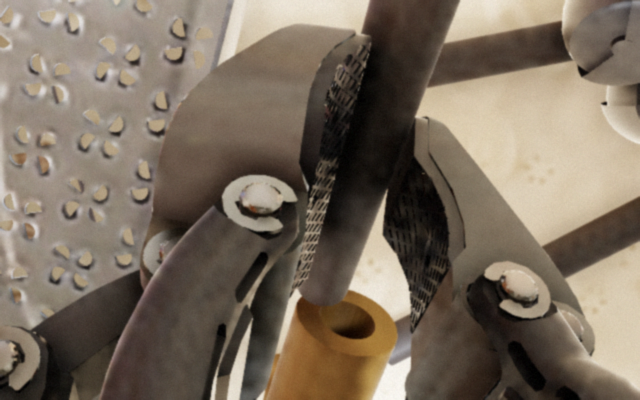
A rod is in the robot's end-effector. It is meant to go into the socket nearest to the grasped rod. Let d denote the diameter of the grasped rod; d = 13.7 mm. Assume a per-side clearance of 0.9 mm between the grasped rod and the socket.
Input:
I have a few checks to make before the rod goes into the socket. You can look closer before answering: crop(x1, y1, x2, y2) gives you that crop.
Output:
crop(140, 70, 450, 380)
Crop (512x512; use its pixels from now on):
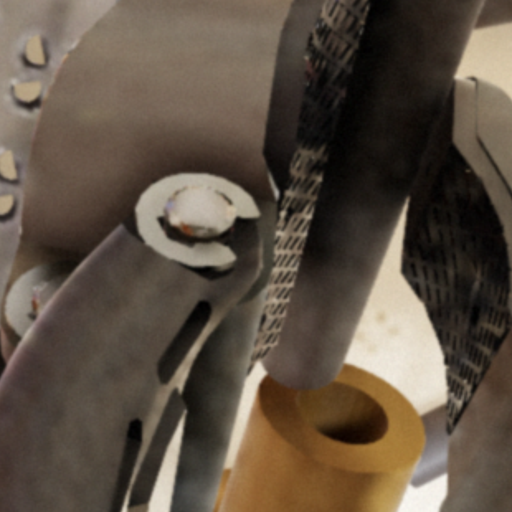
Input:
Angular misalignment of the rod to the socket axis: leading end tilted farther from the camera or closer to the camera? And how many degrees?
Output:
22° farther
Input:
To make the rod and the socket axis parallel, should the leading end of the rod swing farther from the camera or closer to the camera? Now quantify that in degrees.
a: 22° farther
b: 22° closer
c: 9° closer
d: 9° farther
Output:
b
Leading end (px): (300, 354)
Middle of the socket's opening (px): (342, 411)
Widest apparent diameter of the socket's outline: 97 px
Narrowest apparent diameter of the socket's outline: 57 px
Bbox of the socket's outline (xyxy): [296, 380, 388, 444]
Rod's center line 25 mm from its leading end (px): (331, 257)
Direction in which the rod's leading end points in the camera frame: [-0.17, 0.65, 0.74]
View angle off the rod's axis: 34°
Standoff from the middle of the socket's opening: 8 mm
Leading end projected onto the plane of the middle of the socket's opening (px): (287, 394)
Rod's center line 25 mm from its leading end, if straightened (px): (345, 218)
